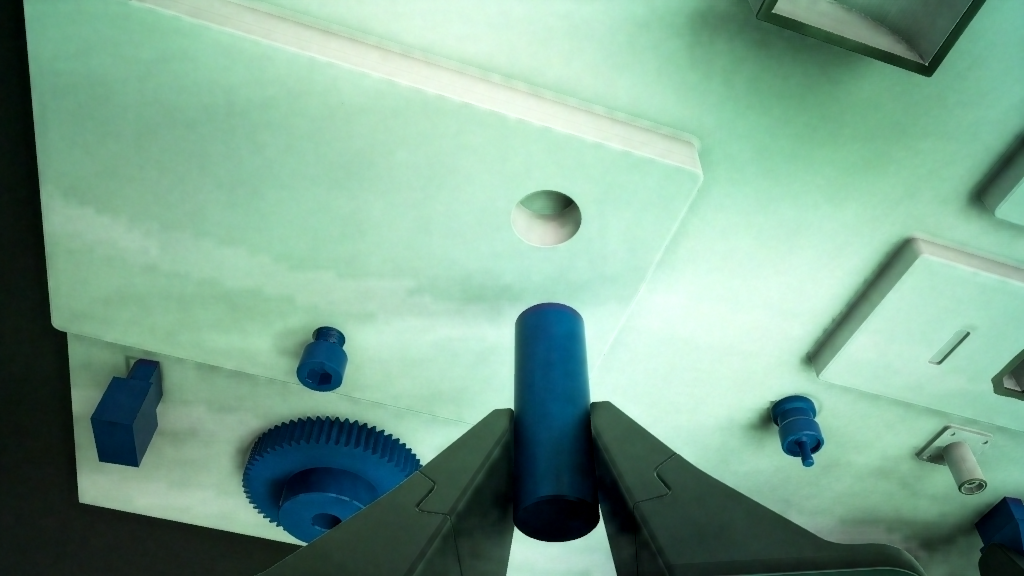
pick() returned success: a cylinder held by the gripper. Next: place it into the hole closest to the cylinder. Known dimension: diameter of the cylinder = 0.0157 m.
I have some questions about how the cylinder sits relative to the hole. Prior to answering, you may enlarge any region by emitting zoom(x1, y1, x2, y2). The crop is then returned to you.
zoom(300, 6, 870, 576)
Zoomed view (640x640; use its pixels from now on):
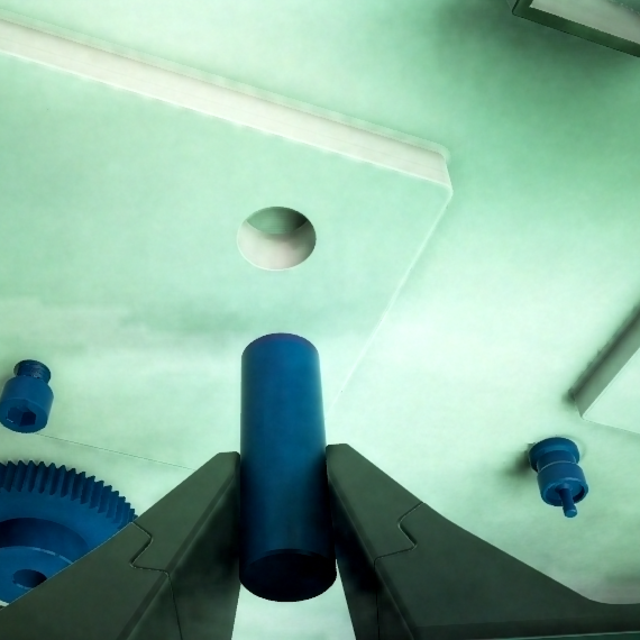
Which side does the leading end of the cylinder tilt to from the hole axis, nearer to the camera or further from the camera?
Nearer
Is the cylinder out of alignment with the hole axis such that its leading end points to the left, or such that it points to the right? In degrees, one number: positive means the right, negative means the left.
-1
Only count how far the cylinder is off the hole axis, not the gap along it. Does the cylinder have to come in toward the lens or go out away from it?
in
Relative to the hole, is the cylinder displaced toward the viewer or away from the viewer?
Away from the viewer
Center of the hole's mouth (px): [276, 239]
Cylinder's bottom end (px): [280, 359]
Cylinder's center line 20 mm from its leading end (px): [282, 437]
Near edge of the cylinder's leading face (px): [280, 330]
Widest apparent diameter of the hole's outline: 78 px
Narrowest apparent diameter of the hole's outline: 63 px
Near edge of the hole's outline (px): [276, 207]
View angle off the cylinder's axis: 46 degrees
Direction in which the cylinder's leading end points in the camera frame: [0.01, -0.68, 0.73]
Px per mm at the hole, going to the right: 4.6
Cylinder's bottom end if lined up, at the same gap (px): [276, 324]
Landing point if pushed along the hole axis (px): [280, 273]
